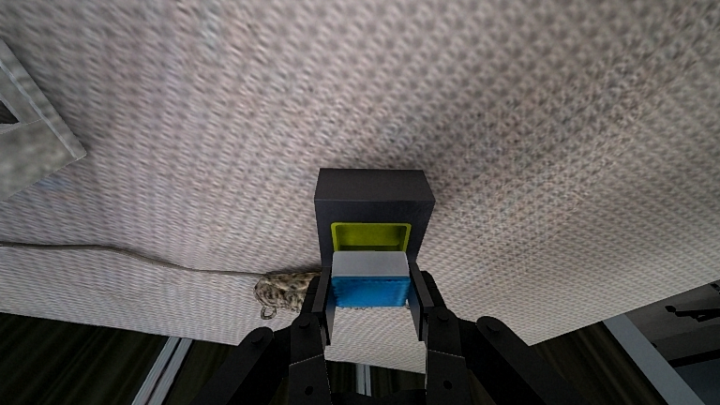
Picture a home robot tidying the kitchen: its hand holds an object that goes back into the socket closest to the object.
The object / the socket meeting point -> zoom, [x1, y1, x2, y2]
[290, 190, 420, 320]
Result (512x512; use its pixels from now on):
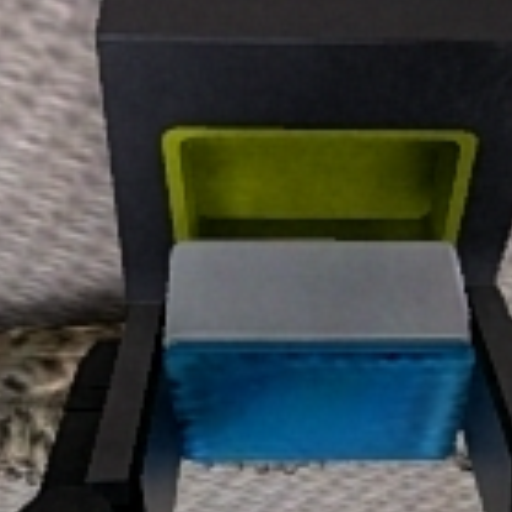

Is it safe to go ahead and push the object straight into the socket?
Not yet. Move the object 2.0 mm right and 2.9 mm toward the camera. Then slide it straight in.

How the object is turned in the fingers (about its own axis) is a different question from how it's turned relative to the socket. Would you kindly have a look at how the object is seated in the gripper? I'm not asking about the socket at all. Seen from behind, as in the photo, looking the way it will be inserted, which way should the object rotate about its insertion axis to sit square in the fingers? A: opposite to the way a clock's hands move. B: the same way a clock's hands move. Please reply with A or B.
A
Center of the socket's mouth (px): (317, 207)
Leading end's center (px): (312, 297)
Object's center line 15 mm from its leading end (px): (317, 382)
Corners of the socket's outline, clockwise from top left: (179, 136), (469, 139), (436, 268), (185, 267)
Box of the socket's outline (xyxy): [179, 136, 469, 268]
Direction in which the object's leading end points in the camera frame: [-0.02, -0.65, 0.76]
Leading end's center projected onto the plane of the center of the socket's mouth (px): (307, 218)
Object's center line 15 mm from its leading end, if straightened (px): (318, 382)
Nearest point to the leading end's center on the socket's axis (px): (323, 286)
